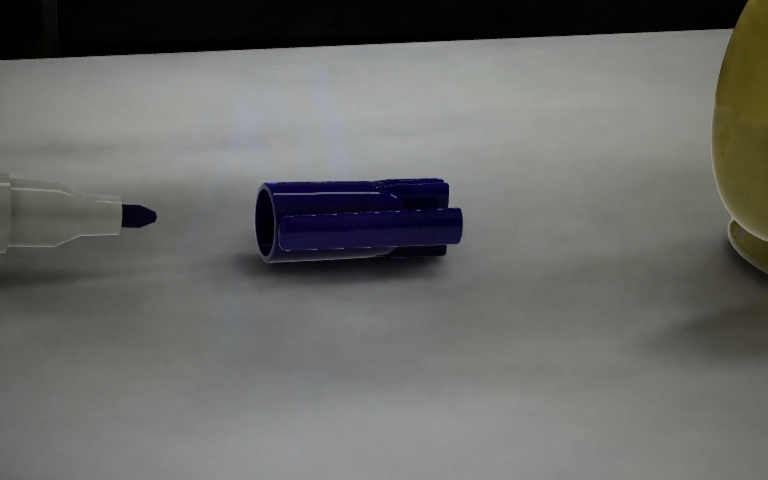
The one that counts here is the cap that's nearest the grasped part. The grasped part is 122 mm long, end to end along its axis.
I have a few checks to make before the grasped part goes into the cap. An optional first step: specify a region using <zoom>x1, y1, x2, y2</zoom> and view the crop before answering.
<zoom>10, 50, 320, 360</zoom>
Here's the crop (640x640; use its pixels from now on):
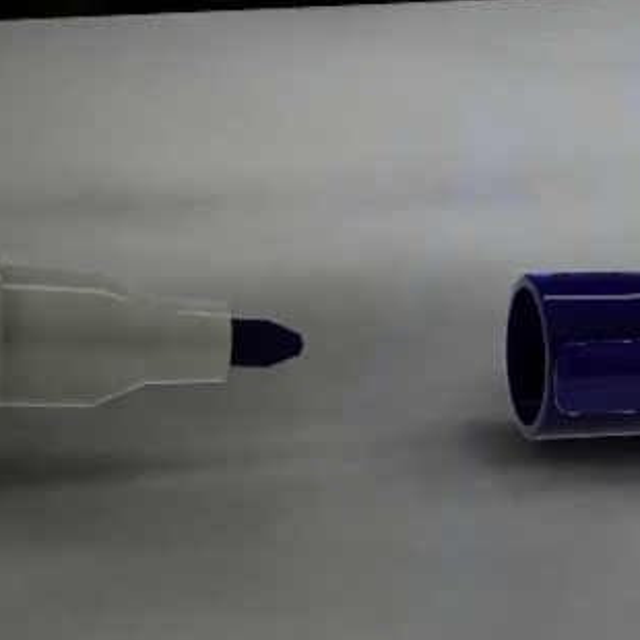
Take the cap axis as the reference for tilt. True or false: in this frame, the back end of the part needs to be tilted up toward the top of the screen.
False
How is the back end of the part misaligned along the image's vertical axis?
Tilted up
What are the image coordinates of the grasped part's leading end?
[304, 344]
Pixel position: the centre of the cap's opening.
[525, 356]
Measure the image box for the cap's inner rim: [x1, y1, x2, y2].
[506, 286, 545, 426]
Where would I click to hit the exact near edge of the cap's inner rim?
[545, 356]
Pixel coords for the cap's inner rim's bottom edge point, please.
[528, 426]
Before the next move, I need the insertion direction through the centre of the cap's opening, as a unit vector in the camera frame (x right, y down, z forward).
[0.94, -0.04, 0.35]
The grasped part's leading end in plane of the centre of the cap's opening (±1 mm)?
No
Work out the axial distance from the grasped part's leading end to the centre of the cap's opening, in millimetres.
21.5 mm
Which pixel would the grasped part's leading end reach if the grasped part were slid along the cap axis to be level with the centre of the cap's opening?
[528, 337]
